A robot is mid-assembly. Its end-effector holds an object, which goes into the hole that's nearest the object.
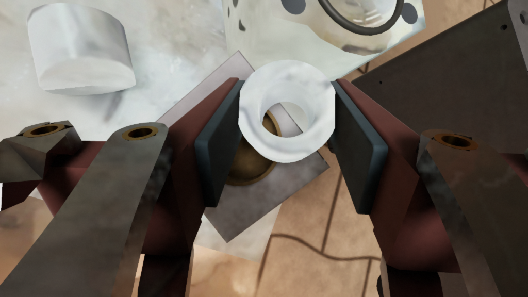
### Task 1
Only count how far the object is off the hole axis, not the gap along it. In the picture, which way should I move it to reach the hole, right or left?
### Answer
left
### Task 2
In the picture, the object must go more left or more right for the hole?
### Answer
More left
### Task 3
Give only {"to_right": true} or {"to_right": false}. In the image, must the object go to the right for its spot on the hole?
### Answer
{"to_right": false}
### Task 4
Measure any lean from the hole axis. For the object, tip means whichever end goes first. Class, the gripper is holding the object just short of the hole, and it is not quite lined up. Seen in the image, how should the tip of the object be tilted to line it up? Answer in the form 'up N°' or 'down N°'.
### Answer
up 10.9°
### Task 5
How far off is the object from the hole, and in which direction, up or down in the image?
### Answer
9.5 mm up
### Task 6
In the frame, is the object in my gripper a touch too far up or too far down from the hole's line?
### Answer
up
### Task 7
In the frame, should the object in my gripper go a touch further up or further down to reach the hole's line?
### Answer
down
